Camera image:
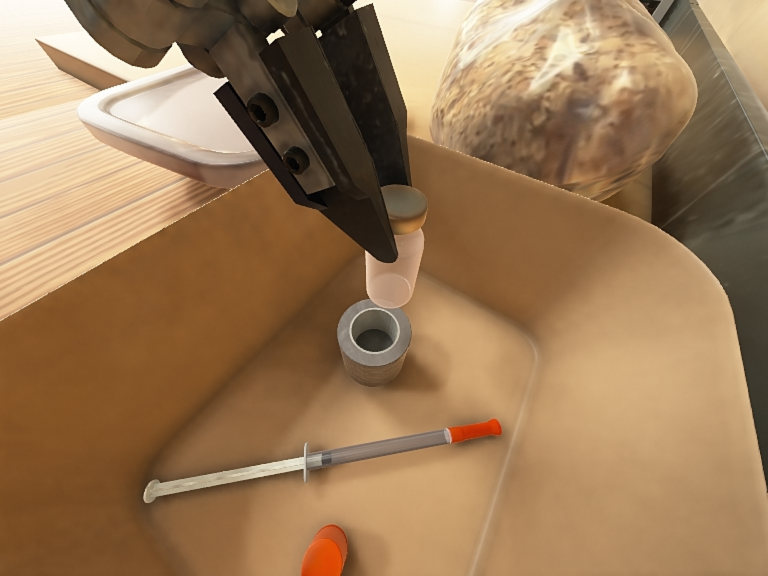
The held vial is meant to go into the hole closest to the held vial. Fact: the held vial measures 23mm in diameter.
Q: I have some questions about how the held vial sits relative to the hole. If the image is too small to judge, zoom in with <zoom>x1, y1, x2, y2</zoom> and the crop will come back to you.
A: <zoom>250, 140, 520, 410</zoom>
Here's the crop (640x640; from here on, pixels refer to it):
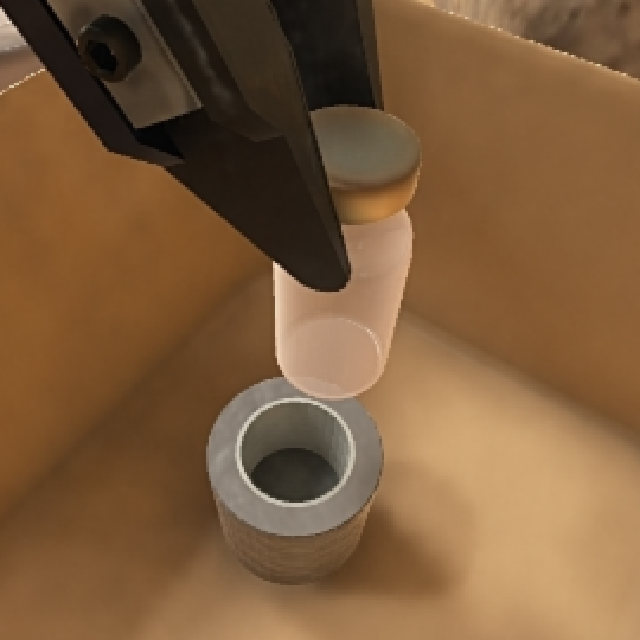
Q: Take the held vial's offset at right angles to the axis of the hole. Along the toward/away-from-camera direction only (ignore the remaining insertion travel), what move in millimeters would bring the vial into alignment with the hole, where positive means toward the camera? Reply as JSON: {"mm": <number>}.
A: {"mm": 10.0}
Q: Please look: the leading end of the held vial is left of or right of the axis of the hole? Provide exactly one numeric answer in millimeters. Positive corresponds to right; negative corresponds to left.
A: 6.2
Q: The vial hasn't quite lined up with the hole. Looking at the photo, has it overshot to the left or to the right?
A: It has overshot to the right.
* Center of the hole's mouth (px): (295, 449)
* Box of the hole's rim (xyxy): [240, 401, 350, 502]
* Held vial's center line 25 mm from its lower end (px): (339, 274)
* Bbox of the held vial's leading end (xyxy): [277, 313, 385, 402]
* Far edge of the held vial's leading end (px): (334, 313)
